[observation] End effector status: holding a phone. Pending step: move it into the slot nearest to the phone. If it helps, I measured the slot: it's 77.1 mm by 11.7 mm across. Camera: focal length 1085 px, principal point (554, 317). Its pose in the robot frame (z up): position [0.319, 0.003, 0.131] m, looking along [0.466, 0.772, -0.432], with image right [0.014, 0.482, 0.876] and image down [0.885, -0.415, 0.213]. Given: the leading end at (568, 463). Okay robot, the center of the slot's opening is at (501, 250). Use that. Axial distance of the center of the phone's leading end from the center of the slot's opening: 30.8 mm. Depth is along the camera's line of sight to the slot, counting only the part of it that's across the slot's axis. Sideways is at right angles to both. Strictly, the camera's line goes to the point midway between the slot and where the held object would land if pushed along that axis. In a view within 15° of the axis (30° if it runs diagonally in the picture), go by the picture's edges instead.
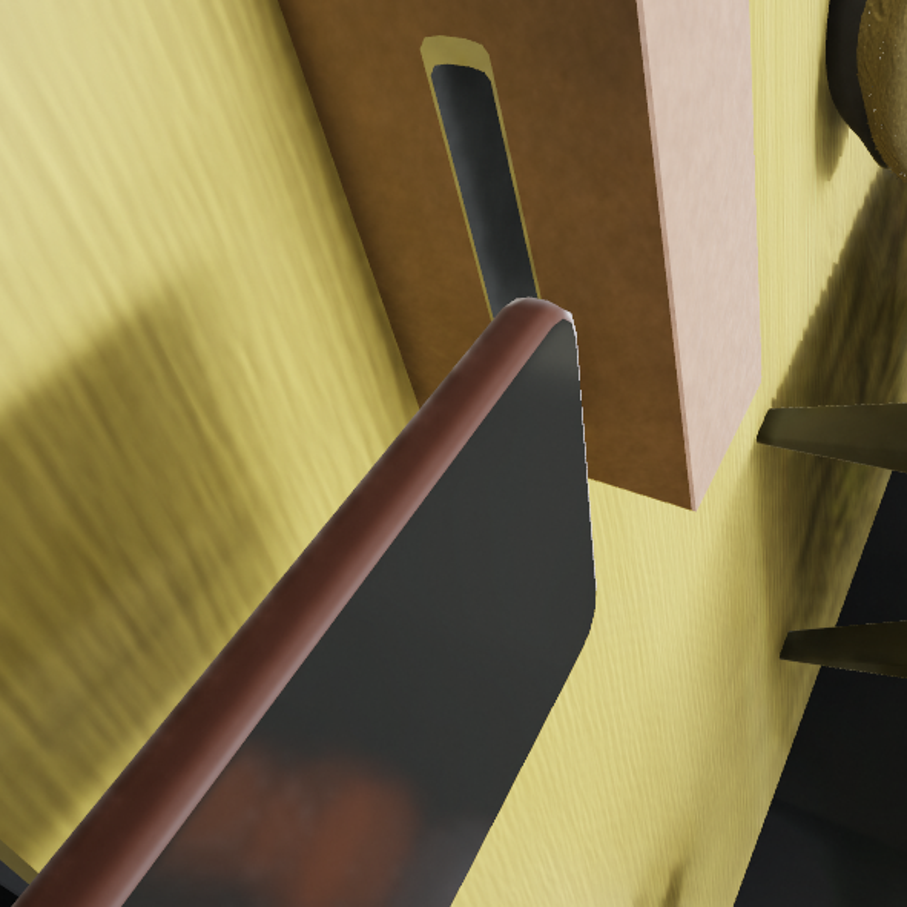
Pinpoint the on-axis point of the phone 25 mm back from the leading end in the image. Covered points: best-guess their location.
(499, 573)
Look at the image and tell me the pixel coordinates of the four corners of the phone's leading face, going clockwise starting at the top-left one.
(529, 294), (578, 303), (600, 601), (561, 589)
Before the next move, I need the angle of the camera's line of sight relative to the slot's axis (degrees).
51°
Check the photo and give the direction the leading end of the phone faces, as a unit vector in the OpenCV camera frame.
[0.42, -0.56, 0.72]
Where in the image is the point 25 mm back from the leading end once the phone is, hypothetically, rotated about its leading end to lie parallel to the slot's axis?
(493, 585)
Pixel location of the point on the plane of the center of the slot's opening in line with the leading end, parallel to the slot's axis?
(645, 338)
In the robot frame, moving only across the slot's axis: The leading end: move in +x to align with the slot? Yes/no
no
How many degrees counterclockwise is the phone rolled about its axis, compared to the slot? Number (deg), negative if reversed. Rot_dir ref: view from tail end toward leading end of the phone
-1
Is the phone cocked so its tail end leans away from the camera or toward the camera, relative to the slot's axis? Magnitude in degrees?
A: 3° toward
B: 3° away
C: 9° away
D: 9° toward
D
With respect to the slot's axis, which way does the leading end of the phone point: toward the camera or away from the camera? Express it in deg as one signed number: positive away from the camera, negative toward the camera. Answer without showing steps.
9
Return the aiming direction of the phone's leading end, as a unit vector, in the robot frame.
[-0.15, 0.99, -0.06]
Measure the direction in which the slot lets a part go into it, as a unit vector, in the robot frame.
[-0.29, 0.96, 0.00]
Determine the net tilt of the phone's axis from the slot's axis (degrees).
9°
